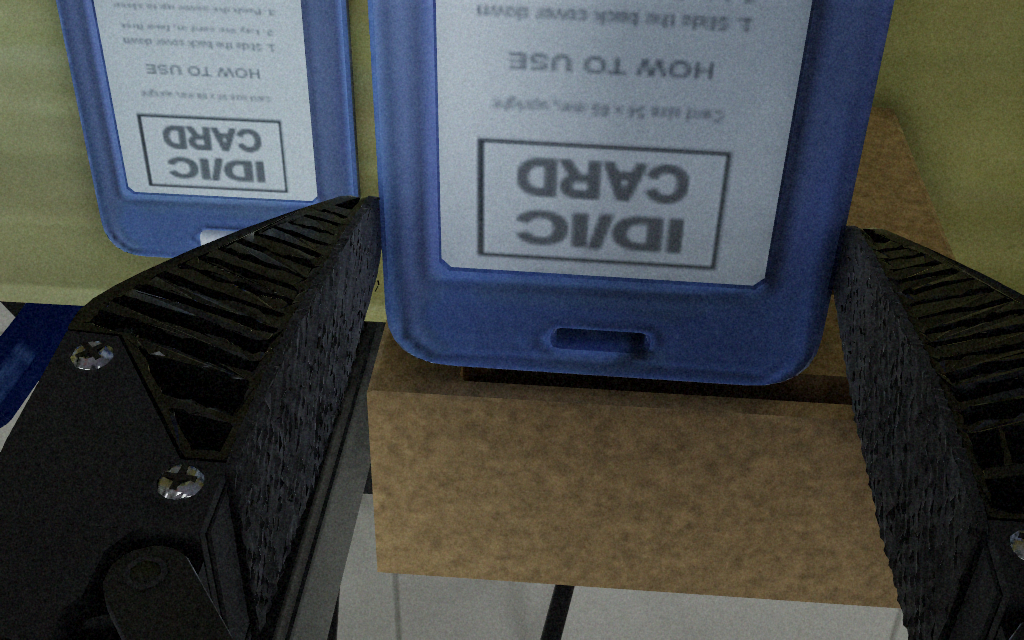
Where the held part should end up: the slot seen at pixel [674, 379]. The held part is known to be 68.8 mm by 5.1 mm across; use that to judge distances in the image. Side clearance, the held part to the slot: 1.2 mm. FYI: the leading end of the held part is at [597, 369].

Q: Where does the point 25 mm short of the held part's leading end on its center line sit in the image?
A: [607, 242]
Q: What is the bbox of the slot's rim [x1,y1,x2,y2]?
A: [458, 353, 894, 407]
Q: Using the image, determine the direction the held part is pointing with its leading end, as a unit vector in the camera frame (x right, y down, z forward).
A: [-0.02, 0.80, 0.60]
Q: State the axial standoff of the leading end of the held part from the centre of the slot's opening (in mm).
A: 3.3
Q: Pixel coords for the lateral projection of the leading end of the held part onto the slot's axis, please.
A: [675, 364]
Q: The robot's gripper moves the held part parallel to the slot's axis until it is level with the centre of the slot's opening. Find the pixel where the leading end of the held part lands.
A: [596, 385]
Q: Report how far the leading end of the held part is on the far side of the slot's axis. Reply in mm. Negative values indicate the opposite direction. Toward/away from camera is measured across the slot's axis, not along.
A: -3.7
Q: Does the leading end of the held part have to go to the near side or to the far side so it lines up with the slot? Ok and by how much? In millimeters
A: 3.7 mm to the far side
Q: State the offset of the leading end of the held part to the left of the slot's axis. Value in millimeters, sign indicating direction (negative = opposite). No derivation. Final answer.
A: 12.6
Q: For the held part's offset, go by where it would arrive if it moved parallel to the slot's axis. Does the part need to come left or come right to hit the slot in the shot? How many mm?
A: Right, 12.6 mm
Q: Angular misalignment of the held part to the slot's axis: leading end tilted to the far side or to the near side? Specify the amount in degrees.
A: 1.8° to the far side
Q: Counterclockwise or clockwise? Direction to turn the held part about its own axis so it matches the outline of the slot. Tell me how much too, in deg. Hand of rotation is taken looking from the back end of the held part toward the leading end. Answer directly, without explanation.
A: 0.6° counterclockwise
